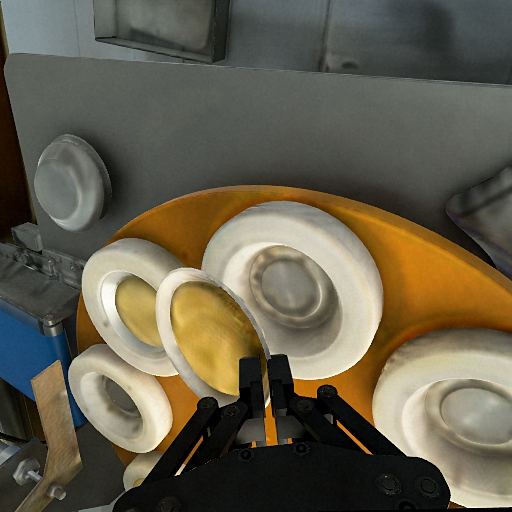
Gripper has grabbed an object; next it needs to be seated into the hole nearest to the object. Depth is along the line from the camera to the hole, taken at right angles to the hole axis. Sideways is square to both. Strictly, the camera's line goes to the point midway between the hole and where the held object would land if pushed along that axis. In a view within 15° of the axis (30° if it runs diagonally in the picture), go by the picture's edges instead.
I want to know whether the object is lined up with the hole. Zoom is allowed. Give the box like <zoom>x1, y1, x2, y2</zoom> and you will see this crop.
<zoom>100, 130, 400, 430</zoom>
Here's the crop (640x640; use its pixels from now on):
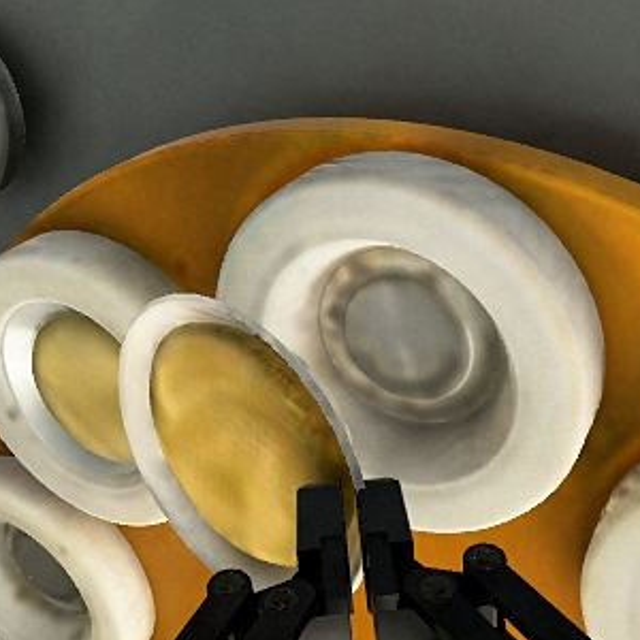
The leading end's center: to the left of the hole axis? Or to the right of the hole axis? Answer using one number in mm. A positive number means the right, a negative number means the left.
-9
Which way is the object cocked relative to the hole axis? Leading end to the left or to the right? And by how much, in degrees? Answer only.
Right, 10 degrees
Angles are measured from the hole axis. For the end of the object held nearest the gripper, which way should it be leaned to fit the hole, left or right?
right
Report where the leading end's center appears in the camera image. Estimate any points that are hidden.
(275, 428)
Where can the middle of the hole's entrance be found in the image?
(383, 369)
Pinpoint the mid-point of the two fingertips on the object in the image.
(347, 487)
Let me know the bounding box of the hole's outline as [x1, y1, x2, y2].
[266, 241, 515, 484]
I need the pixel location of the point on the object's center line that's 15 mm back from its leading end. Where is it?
(227, 460)
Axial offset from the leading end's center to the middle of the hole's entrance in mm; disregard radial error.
37 mm
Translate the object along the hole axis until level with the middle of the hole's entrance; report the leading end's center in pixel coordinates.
(351, 351)
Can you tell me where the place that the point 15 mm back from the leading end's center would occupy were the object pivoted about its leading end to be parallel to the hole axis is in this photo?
(238, 466)
